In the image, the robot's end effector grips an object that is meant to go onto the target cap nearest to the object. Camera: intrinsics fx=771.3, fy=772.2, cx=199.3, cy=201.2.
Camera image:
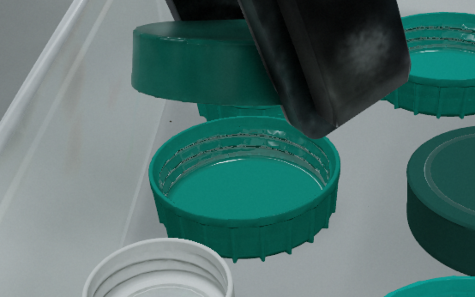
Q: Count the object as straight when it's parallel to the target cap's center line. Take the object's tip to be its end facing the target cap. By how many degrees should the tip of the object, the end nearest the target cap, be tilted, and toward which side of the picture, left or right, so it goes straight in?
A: 5° to the right
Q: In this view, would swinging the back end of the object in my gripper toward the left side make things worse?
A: No
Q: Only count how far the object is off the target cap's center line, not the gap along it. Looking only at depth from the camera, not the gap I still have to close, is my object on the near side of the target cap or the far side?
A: It's on the near side.
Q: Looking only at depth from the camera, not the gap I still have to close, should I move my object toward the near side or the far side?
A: Toward the far side.
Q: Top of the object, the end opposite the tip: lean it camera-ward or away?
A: Camera-ward
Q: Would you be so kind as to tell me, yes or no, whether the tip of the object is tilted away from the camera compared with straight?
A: No
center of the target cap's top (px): [243, 161]
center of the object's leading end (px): [241, 84]
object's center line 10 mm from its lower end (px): [243, 30]
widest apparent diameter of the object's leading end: 222 px
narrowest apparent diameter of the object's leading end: 37 px
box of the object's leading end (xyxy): [131, 68, 353, 106]
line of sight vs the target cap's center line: 57°
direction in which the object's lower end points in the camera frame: [-0.01, 0.95, 0.31]
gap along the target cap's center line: 22.3 mm
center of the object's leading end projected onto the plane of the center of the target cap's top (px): [248, 181]
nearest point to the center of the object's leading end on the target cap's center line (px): [236, 67]
